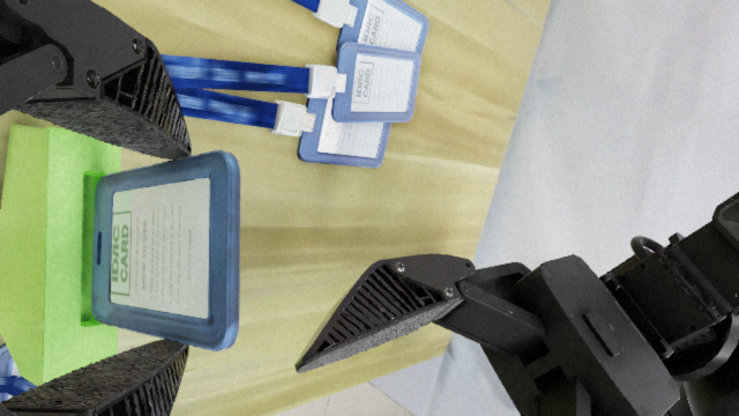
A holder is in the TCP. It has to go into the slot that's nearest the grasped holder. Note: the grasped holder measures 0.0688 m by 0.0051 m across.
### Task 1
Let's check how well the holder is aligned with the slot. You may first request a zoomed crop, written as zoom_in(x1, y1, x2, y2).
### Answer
zoom_in(0, 90, 250, 340)
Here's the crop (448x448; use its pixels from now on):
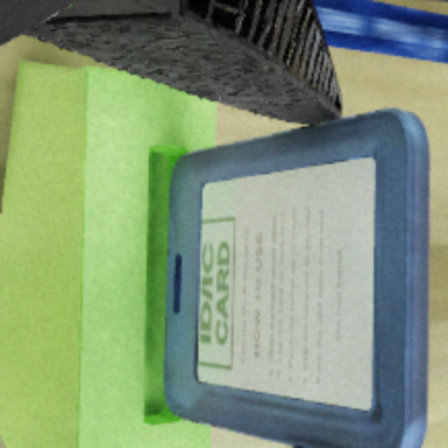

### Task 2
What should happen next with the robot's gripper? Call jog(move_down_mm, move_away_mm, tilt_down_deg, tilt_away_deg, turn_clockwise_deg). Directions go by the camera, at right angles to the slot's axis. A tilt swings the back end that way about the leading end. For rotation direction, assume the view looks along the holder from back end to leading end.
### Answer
jog(-0.2, -0.7, 0, -2, -1)

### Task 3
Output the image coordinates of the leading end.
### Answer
(175, 283)

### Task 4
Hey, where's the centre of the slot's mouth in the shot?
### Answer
(168, 283)

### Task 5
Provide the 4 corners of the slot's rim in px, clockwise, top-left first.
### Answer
(149, 143), (191, 147), (186, 420), (143, 426)

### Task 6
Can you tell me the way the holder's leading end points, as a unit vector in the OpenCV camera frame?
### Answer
[-0.77, 0.05, 0.63]

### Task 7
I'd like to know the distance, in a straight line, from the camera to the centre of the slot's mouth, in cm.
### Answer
26.7 cm

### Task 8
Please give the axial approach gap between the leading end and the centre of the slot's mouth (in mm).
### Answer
3 mm

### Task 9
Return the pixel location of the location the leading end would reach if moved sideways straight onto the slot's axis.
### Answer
(172, 283)
